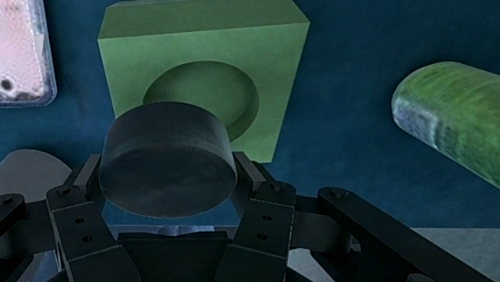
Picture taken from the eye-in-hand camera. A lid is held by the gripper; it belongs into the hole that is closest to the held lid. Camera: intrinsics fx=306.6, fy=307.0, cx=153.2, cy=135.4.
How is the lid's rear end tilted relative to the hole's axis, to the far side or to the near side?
Far side
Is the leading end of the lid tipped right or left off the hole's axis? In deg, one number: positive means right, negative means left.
+0.5
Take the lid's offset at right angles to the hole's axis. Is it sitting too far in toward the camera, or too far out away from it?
Too far in toward the camera
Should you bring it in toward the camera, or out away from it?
Out away from it
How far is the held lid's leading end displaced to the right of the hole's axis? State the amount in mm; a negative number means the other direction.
-19.4
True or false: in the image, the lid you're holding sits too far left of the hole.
True
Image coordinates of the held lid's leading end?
[166, 146]
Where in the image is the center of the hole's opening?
[199, 111]
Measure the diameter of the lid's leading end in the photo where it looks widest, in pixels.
123
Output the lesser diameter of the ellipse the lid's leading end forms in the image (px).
78
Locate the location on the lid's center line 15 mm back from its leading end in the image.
[167, 171]
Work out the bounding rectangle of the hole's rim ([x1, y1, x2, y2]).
[141, 60, 259, 151]
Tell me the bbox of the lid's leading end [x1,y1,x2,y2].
[105, 100, 228, 179]
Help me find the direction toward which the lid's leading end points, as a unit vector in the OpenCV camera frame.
[0.00, -0.75, 0.66]
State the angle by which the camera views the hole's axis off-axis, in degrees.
40.7
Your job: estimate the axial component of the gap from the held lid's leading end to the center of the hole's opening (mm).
30.2
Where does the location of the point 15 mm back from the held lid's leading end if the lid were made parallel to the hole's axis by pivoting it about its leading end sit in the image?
[167, 169]
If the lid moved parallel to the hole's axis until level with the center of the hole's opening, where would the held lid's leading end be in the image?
[165, 107]
